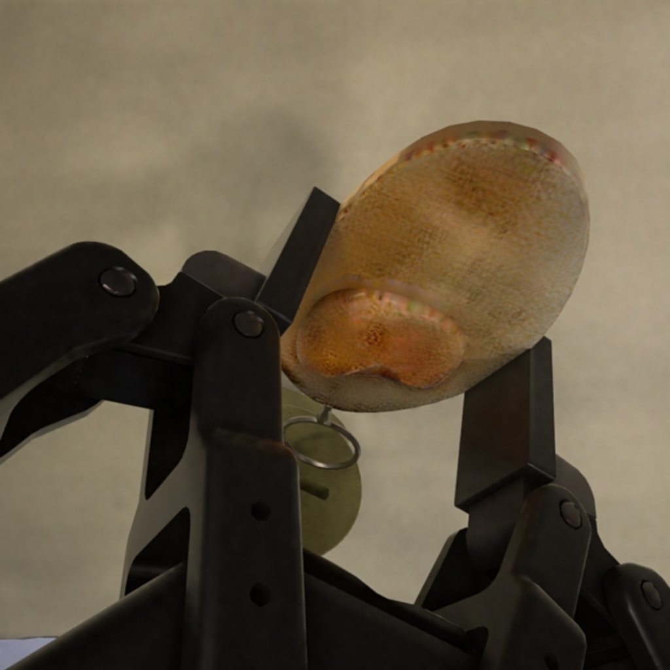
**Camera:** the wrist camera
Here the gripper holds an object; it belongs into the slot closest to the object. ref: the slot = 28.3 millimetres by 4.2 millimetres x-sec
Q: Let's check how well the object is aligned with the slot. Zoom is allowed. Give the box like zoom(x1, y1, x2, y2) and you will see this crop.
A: zoom(200, 260, 500, 560)
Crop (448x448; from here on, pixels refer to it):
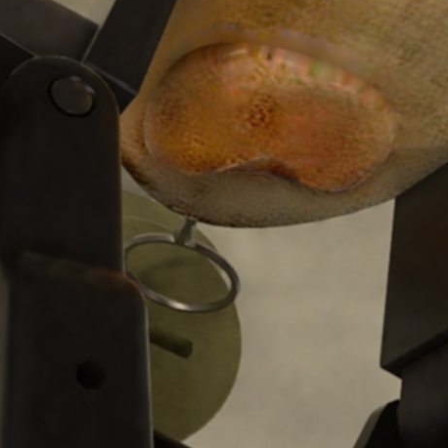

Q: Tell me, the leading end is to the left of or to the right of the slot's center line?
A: right

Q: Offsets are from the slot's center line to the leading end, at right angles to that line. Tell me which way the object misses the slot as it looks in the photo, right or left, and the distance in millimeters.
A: Right, 4 millimeters

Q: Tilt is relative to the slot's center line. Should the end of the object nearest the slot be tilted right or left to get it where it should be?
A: right

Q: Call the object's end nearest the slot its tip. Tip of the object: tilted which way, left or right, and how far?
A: 3° to the left

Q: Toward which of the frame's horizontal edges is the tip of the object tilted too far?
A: Toward the bottom edge

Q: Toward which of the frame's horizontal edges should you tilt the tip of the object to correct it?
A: Toward the top edge

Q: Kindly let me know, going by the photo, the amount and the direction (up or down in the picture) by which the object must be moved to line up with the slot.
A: Down, 5 mm

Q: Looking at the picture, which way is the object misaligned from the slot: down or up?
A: Up
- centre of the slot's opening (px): [132, 324]
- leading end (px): [154, 299]
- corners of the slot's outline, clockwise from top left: [75, 287], [195, 343], [189, 361], [67, 304]
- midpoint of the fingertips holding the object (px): [313, 43]
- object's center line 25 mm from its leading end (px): [203, 248]
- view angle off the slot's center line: 27 degrees
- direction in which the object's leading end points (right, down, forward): [-0.42, 0.54, 0.73]
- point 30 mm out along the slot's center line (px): [183, 269]
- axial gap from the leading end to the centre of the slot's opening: 2 mm
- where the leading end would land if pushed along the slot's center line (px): [151, 302]
